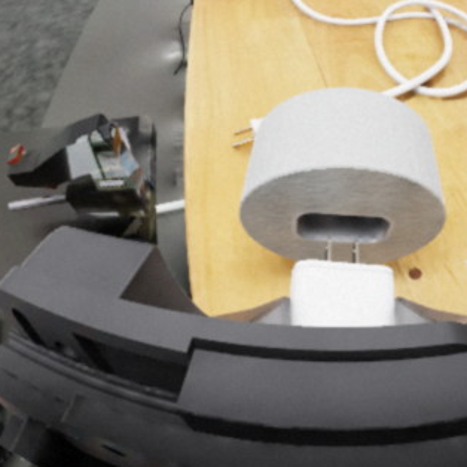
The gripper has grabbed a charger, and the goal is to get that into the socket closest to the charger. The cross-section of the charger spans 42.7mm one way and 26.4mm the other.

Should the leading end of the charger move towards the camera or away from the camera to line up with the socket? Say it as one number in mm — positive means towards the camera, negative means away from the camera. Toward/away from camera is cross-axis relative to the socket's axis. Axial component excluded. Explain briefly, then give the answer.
Leading end at (342, 241), socket at (342, 229)
Gap along the axis ≈ 10.4 mm
Pushed straight in, it lands at (342, 221)
Its miss has a component of 7.6 px towards the camera
Scale that way ≈ 0.98 px/mm
Offset = 7.6 / 0.98 = 7.8 mm
So: -7.8
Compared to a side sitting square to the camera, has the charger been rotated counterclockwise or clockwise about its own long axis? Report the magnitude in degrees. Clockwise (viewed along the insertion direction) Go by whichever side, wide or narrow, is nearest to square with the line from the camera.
14 deg clockwise
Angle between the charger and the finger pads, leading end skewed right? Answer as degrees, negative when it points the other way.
0
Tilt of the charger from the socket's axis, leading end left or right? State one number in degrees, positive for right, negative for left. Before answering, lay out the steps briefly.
Leading end at (342, 241)
30 mm back along its center line: (341, 302)
If it were straight, that would be at (341, 302)
The difference has a component of 0.4 px right
At about 2.4 px/mm, that's 0.4 / 2.4 = 0.2 mm
Its rear end leans asin(0.2 / 30) = 0° that way
So: 0
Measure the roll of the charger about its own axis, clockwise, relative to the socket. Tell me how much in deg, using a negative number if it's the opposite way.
8
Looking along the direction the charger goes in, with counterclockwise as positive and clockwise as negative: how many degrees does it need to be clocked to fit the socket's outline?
8°
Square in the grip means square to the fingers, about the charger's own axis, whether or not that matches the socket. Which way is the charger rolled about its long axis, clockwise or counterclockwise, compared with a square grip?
clockwise
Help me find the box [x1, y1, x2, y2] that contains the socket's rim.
[296, 212, 389, 243]
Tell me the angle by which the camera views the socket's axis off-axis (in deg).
62
